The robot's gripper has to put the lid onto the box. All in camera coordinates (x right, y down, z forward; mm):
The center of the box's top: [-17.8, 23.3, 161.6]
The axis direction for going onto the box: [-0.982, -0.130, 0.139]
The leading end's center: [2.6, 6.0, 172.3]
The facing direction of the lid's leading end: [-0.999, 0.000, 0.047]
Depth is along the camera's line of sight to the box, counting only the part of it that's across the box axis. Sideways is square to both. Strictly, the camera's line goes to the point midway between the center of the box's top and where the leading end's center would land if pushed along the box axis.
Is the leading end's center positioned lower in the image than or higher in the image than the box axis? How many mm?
21 mm higher

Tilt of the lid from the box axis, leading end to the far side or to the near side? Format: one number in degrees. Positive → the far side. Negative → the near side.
-4.5

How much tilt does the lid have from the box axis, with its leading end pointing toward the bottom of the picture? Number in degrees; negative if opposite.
8.0

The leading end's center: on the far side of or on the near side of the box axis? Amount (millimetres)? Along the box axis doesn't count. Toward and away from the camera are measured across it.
11 mm to the far side
